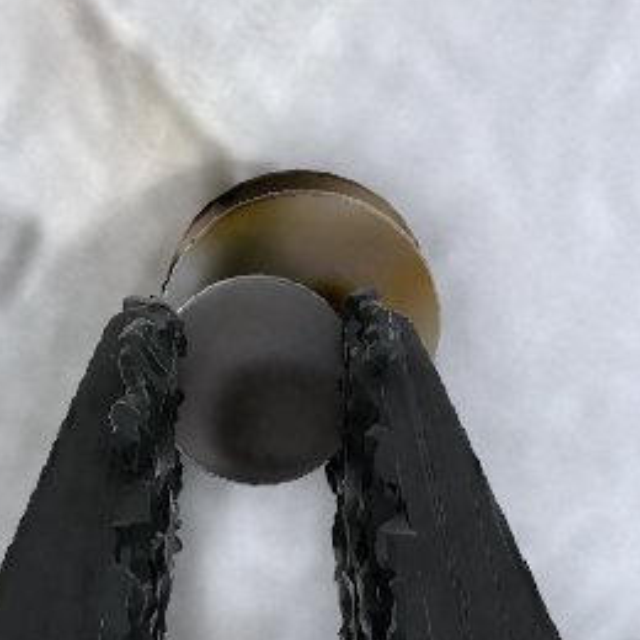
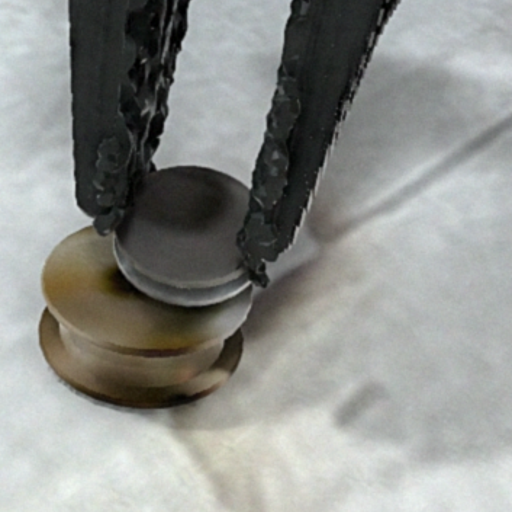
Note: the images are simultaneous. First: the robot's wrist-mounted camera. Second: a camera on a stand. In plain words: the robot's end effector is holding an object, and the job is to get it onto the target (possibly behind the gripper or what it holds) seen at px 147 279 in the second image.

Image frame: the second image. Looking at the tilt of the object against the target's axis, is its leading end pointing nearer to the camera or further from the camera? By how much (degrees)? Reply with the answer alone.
further, 14°
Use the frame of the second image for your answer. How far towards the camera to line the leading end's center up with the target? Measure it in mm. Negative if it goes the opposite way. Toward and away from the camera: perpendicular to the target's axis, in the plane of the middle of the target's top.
+2.5
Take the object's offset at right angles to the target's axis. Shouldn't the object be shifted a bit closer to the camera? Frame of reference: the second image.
Yes
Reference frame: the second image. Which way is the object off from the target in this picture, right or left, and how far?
Right, 4.1 mm
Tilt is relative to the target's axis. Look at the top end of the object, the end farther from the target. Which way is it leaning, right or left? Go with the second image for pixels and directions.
Left
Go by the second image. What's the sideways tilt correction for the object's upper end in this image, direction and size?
Right, 2°
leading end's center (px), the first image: [256, 376]
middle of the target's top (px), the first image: [300, 327]
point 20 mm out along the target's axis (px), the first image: [313, 426]
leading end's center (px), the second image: [189, 245]
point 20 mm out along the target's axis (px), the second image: [164, 127]
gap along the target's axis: 3.6 mm
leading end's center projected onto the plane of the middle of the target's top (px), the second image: [186, 270]
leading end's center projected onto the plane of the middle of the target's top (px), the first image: [255, 360]
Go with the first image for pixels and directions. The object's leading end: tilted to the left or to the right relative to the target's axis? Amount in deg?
left, 1°
